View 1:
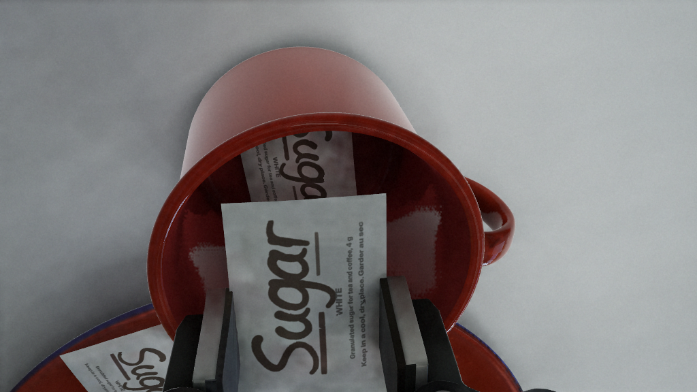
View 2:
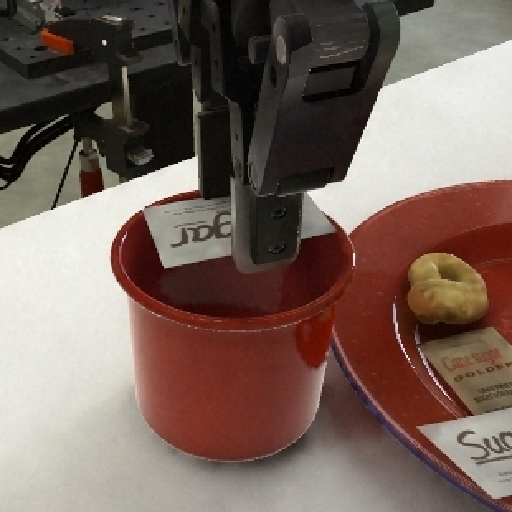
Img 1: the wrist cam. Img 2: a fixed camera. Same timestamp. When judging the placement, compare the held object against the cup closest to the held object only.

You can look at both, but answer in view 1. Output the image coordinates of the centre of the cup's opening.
(322, 275)
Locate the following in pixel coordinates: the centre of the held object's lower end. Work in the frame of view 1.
(312, 297)
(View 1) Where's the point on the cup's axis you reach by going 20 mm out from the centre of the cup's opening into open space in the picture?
(332, 323)
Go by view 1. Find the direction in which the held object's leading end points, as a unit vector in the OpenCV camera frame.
[-0.16, -0.42, 0.89]
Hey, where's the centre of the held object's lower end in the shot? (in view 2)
(229, 224)
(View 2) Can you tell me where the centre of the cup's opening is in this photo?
(232, 246)
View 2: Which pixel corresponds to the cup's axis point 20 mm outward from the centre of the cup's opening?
(233, 199)
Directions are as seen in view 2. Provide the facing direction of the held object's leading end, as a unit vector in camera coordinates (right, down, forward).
[0.09, 0.78, 0.62]
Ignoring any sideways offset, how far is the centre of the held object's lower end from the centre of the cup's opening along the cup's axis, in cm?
1.26 cm
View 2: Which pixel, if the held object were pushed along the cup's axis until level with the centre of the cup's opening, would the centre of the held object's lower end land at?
(228, 253)
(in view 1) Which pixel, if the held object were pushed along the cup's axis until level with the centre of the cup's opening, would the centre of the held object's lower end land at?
(307, 267)
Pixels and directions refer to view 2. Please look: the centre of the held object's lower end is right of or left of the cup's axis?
Left
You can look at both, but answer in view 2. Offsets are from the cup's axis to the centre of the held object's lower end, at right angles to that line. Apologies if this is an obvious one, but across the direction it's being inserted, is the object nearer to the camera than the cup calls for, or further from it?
nearer
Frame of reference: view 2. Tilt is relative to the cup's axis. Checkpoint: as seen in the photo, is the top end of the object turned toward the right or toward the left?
left
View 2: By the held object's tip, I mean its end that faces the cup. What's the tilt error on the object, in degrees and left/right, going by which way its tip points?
4° right
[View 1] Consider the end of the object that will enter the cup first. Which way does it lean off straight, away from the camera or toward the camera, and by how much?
Away from the camera, 4°
